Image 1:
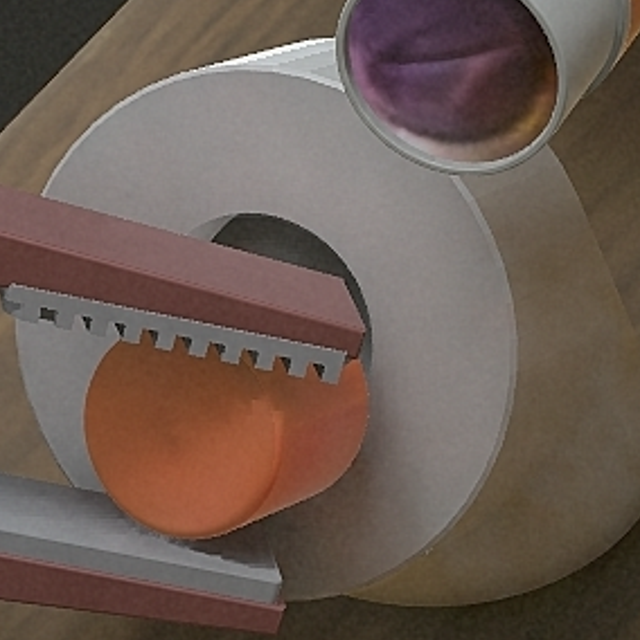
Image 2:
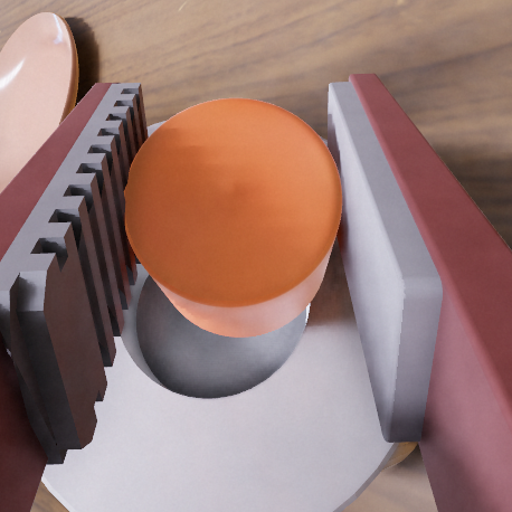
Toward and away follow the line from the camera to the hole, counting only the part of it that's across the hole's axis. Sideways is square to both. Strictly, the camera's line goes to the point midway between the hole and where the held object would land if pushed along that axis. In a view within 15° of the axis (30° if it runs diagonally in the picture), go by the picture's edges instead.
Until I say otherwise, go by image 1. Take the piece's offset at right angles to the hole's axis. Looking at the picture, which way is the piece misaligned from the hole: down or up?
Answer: Down

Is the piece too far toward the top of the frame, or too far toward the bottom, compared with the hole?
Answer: Too far toward the bottom

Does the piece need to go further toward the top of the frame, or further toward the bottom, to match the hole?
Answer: Further toward the top

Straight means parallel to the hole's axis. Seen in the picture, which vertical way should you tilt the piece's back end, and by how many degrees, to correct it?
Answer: Down, 2°

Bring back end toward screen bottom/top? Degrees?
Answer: Toward screen bottom, 2°

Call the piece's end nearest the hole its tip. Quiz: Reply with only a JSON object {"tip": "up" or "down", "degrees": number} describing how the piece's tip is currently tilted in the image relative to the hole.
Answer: {"tip": "down", "degrees": 2}

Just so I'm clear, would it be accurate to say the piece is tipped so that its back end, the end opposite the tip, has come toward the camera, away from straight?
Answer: No
